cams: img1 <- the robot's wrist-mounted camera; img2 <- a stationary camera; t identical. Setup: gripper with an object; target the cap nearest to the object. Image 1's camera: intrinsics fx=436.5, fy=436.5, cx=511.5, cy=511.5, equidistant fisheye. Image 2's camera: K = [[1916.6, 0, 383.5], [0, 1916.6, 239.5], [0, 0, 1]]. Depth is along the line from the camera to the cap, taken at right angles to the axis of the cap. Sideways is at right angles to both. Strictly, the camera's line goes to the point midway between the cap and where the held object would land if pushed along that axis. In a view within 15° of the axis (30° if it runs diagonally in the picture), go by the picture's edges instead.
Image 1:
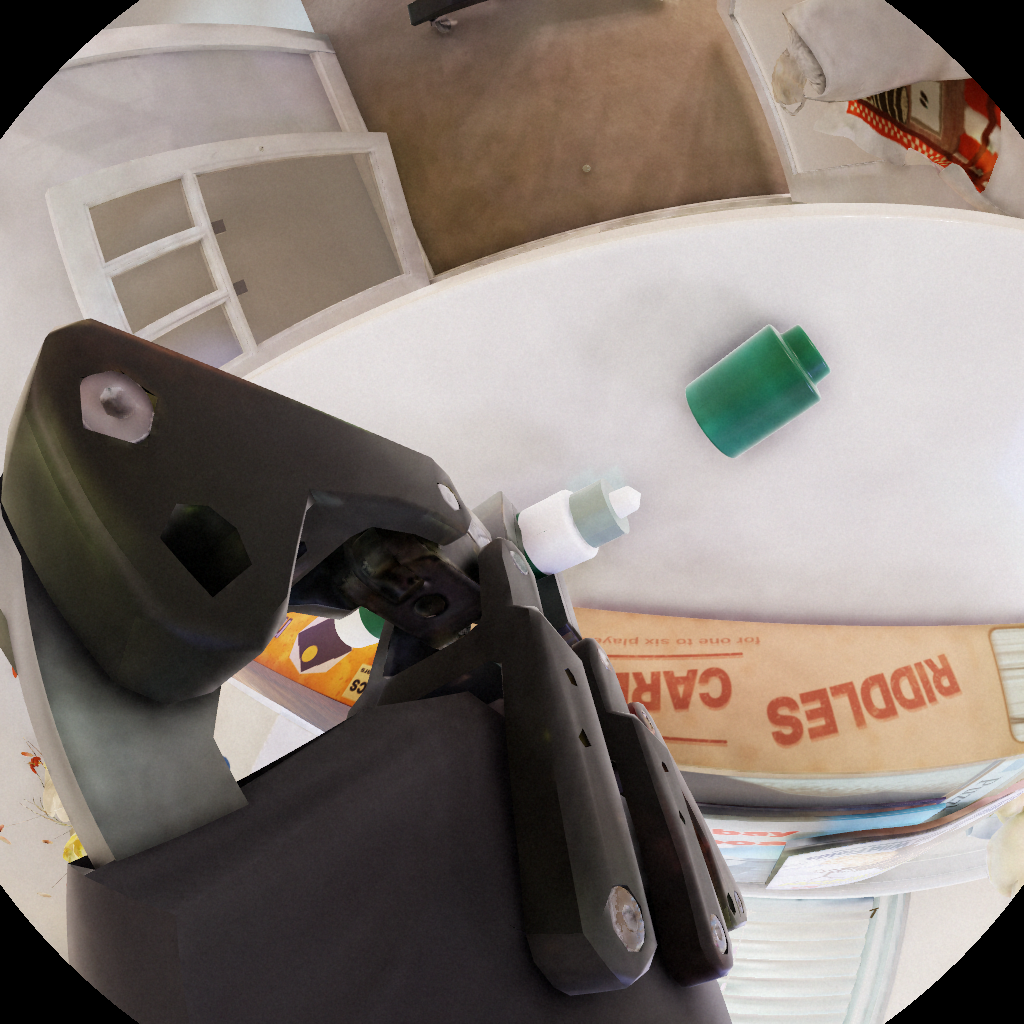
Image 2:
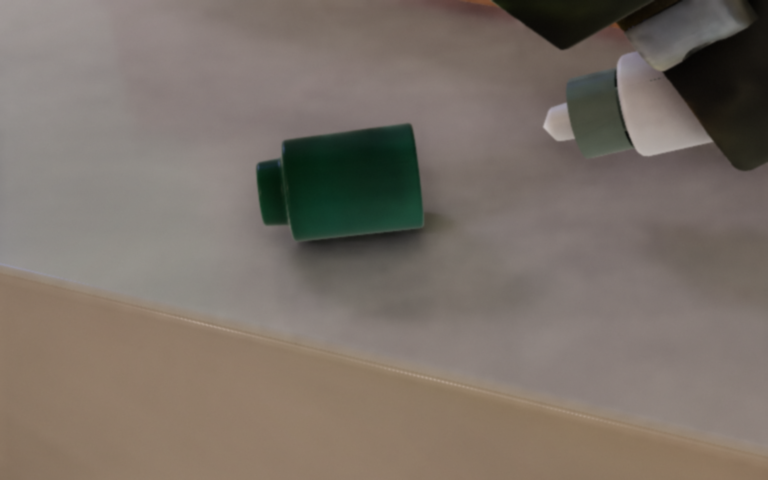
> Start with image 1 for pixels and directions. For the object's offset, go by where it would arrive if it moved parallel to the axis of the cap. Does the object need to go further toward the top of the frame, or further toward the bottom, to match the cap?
Further toward the top
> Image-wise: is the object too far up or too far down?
Too far down
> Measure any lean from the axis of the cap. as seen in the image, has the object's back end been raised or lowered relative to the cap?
it's been raised.
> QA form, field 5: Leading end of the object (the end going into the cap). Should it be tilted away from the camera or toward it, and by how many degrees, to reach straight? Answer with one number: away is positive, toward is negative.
-20°
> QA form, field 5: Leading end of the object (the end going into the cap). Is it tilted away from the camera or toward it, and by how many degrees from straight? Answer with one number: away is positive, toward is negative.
20°
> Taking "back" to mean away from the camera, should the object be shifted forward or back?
back
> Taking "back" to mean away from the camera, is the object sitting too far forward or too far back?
too far forward
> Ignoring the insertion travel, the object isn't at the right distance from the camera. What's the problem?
It's too close to the camera.
